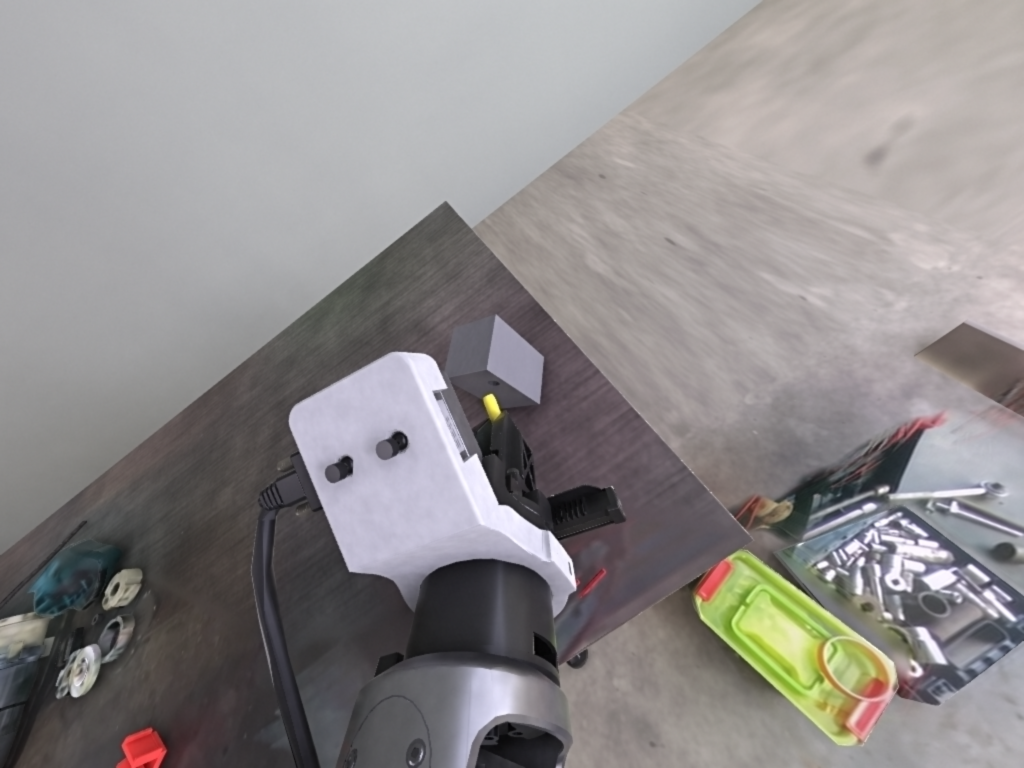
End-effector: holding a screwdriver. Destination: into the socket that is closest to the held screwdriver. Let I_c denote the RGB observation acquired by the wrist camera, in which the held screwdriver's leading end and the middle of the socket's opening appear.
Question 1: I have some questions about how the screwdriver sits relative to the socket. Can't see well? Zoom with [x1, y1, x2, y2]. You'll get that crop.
[420, 330, 520, 430]
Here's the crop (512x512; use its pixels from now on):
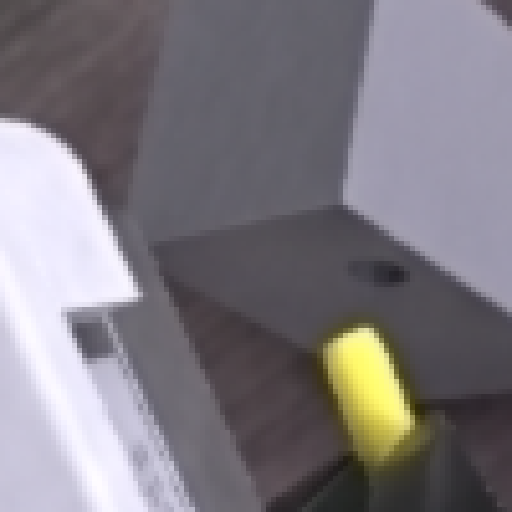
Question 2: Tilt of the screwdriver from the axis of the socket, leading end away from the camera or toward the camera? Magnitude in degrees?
toward, 9 degrees
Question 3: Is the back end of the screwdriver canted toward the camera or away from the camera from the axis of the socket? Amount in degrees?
away, 9 degrees
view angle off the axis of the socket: 68 degrees
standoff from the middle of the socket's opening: 14.9 mm
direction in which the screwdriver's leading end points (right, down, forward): [-0.37, -0.91, 0.18]
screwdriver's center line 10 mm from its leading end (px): (374, 407)
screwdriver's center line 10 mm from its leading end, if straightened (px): (336, 409)
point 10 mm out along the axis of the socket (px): (367, 336)
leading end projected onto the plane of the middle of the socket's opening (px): (363, 238)
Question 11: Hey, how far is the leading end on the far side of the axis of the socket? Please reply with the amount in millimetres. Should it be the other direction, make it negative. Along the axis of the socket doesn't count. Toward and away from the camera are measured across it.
-11.4
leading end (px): (347, 338)
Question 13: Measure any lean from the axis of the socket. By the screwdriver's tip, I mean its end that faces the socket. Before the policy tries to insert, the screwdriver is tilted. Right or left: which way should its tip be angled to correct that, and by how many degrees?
Right, 30 degrees
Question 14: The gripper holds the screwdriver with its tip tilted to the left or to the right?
The tip is tilted to the left.
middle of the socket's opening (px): (376, 272)
